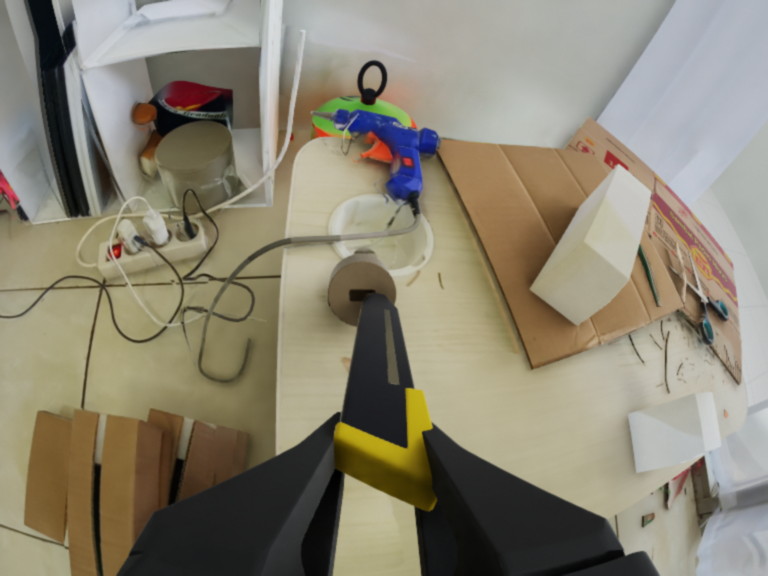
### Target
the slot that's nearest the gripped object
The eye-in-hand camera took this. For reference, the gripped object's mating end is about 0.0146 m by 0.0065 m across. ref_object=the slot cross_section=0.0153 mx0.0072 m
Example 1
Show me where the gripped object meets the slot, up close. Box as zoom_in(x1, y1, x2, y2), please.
zoom_in(340, 250, 440, 350)
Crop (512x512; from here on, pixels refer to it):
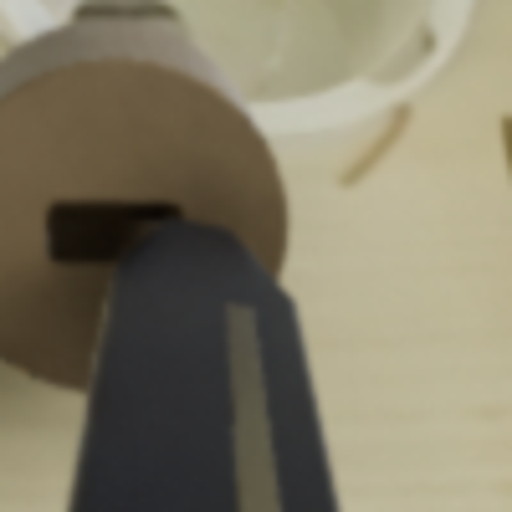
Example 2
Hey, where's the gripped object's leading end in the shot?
(198, 233)
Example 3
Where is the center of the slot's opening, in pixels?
(114, 232)
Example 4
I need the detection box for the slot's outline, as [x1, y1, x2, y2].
[46, 201, 183, 263]
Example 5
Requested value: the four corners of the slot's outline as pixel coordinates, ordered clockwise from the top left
(46, 201), (183, 202), (180, 263), (46, 262)
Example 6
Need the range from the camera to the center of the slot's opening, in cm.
20.4 cm
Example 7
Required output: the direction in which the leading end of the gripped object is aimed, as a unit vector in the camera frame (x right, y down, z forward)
[-0.02, -0.30, 0.95]
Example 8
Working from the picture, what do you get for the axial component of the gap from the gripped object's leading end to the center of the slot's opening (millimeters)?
2.1 mm
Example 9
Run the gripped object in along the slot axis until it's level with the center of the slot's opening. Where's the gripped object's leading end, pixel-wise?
(196, 228)
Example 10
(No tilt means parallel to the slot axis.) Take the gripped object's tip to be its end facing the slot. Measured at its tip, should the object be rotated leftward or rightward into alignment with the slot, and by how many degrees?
Leftward, 5.5°
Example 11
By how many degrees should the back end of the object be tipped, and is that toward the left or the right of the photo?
5.5°, toward the right.
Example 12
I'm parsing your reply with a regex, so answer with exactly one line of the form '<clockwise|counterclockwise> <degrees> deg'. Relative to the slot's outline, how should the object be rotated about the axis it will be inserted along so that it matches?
counterclockwise 10.3 deg
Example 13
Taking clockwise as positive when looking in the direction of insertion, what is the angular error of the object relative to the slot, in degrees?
10.3°
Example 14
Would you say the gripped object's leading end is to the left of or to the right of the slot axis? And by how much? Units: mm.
right, 9.1 mm
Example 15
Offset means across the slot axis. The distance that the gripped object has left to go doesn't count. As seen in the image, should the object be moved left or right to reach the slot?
Left
